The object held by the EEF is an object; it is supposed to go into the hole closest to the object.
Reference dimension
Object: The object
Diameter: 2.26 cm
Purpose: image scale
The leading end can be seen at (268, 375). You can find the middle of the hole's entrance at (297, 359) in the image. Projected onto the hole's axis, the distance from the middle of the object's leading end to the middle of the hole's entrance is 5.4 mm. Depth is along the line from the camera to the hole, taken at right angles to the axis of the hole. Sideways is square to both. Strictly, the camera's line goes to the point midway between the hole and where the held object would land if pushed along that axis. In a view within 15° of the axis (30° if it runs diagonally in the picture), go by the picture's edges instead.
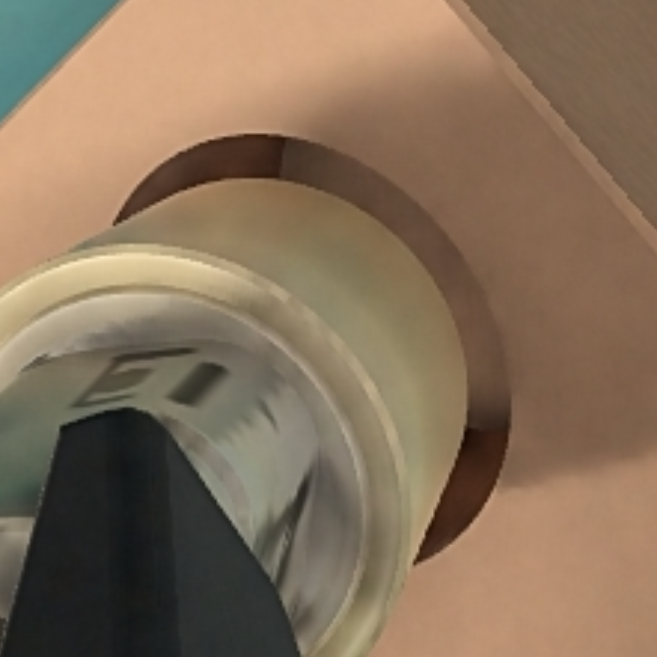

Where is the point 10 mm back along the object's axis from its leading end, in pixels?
(214, 435)

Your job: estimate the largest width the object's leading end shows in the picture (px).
415

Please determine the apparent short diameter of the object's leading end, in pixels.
376

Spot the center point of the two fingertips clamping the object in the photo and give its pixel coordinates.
(24, 537)

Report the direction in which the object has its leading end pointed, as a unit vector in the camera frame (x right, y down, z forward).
[0.24, -0.18, 0.95]

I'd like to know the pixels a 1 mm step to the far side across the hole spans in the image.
15.9

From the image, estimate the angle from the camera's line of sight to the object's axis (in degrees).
22

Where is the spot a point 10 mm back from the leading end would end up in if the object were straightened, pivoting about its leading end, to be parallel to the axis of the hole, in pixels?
(163, 454)

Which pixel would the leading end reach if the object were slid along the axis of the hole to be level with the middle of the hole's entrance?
(322, 336)

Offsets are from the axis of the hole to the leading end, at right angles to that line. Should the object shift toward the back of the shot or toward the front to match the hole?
Toward the back

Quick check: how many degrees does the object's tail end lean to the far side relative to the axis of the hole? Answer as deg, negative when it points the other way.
-16
